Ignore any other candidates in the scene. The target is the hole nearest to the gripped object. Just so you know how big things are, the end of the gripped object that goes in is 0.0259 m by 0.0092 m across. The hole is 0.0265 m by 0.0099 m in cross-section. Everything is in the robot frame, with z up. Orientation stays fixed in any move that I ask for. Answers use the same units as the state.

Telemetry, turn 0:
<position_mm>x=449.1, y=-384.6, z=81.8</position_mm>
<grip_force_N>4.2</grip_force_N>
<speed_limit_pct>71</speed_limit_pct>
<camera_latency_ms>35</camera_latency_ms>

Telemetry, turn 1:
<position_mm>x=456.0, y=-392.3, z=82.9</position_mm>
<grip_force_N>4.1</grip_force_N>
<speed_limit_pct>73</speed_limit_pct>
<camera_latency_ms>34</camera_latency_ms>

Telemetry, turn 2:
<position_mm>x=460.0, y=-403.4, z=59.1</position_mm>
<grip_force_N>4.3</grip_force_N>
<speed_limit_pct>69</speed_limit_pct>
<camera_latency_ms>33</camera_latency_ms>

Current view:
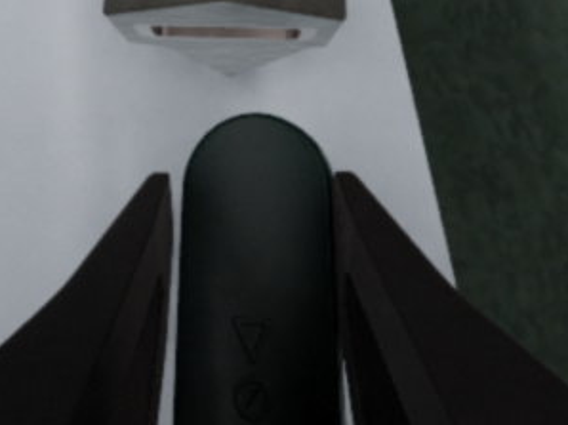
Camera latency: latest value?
33 ms

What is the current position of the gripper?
x=460.0, y=-403.4, z=59.1
